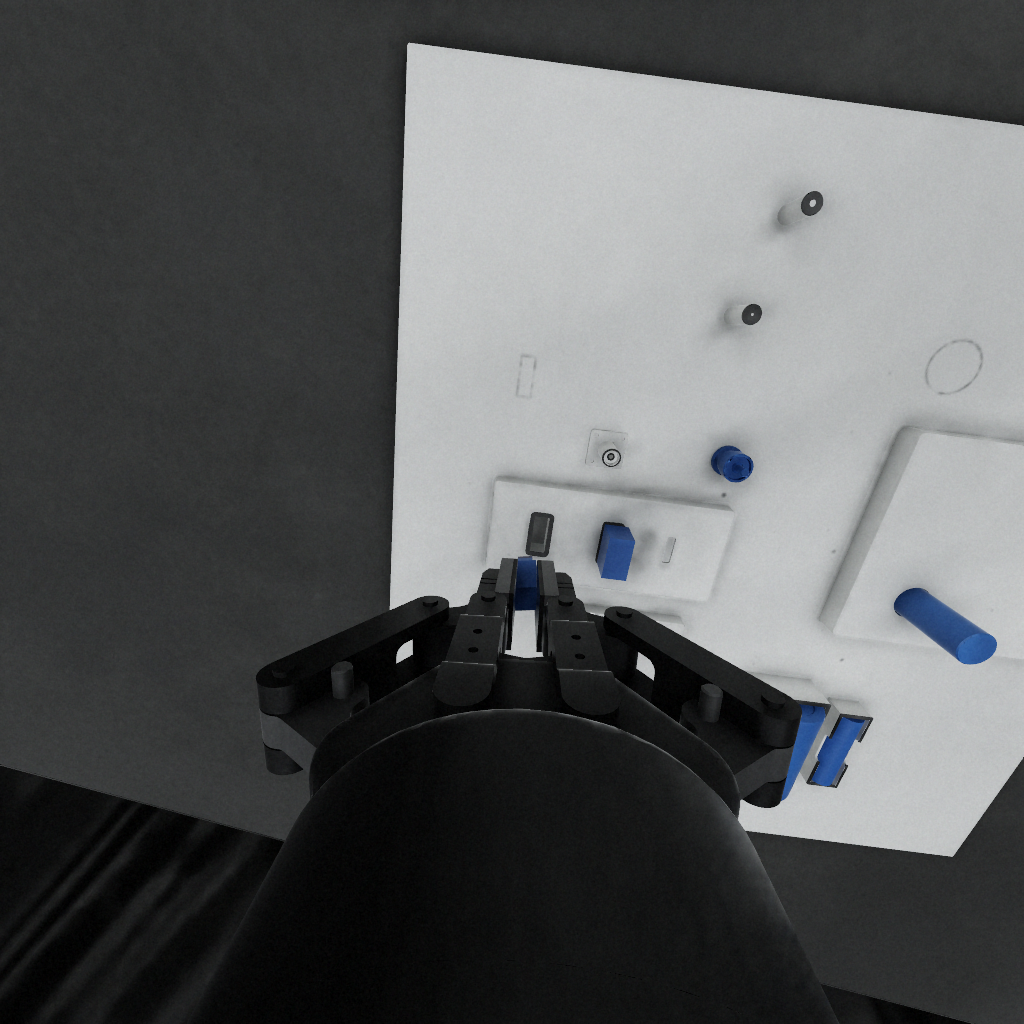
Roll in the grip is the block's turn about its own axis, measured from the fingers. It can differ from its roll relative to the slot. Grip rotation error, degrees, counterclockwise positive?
+6°
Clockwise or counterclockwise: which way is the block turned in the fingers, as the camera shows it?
counterclockwise
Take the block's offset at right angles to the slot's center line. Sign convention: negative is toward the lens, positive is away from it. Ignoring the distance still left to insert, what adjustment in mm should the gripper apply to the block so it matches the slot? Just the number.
-7
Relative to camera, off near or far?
Far
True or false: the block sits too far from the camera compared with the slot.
True
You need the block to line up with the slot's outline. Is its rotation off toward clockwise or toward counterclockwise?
It's off toward counterclockwise.
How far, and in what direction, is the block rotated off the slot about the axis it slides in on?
11 degrees counterclockwise
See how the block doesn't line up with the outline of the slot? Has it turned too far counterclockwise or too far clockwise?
counterclockwise
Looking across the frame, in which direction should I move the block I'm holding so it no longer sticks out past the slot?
To the right.
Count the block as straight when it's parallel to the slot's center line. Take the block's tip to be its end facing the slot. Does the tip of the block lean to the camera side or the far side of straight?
It leans to the far side, by 9°.
